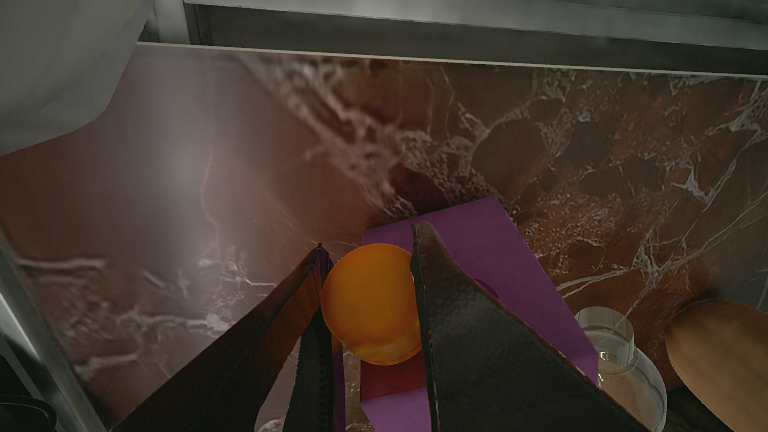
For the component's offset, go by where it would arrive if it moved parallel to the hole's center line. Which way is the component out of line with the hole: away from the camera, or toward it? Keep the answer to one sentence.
It is out of line toward the camera.
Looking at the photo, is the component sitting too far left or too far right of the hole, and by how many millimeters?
Too far left, 19 mm
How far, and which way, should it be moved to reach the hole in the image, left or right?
19 mm right
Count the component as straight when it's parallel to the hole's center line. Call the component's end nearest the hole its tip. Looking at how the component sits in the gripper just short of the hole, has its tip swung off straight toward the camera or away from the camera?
Its tip has swung 19° away from the camera.
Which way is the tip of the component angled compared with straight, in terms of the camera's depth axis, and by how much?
Away from the camera, 19°
